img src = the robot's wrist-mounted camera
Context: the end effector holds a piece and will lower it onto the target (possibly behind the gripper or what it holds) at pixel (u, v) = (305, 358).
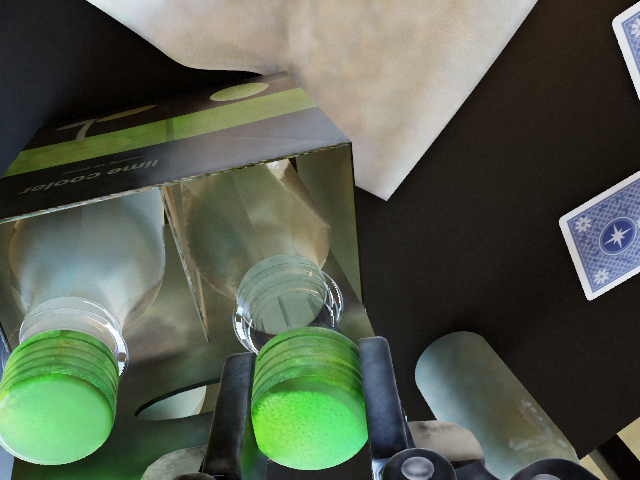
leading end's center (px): [310, 372]
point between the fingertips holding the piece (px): [312, 378]
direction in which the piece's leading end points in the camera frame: [-0.02, -0.44, 0.90]
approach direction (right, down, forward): [-0.23, -0.41, 0.88]
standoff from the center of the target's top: 5.1 mm
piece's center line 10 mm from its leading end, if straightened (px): [319, 400]
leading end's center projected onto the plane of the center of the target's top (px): [305, 359]
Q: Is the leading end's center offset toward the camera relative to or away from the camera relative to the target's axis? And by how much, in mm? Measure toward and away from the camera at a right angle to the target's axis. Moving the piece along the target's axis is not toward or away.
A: away, 0.3 mm
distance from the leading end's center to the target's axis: 0.3 mm
